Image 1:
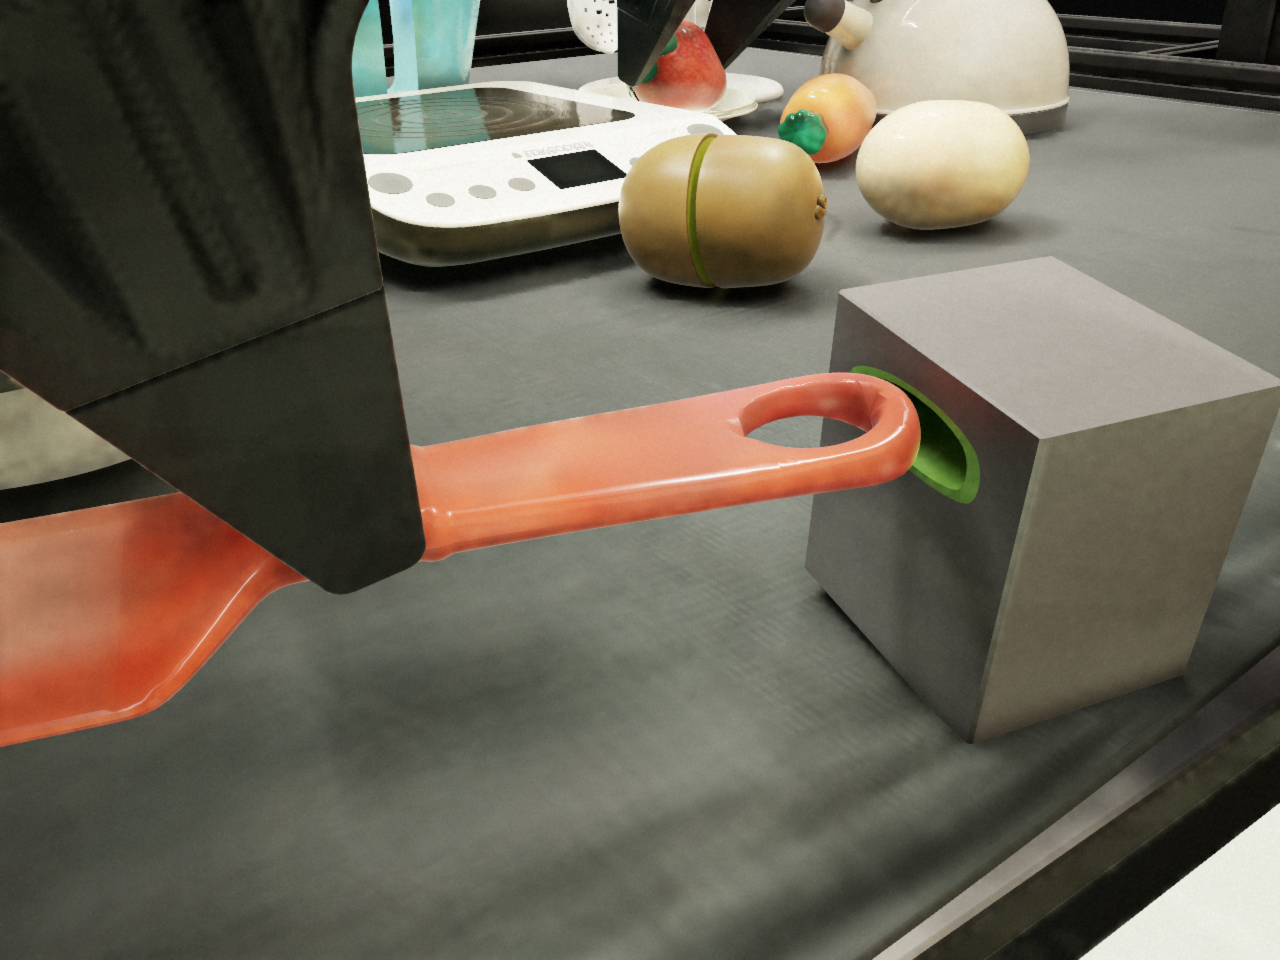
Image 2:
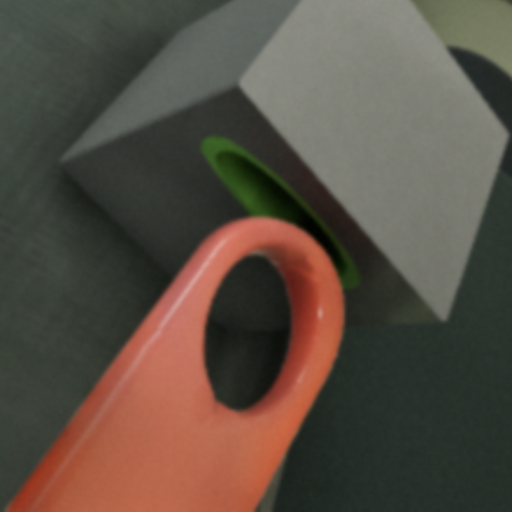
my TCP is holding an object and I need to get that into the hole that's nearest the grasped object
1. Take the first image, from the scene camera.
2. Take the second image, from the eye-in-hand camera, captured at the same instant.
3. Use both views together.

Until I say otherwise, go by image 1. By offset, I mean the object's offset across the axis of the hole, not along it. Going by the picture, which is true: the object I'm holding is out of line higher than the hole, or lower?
higher
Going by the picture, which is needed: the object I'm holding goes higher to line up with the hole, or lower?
lower
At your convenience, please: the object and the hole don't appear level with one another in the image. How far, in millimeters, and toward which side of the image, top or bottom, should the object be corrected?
Toward the bottom, 2.0 mm
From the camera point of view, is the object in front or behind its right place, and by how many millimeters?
In front, 4.8 mm
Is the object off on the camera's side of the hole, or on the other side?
the camera's side
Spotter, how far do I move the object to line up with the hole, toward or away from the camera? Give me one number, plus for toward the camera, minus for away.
-4.8 mm
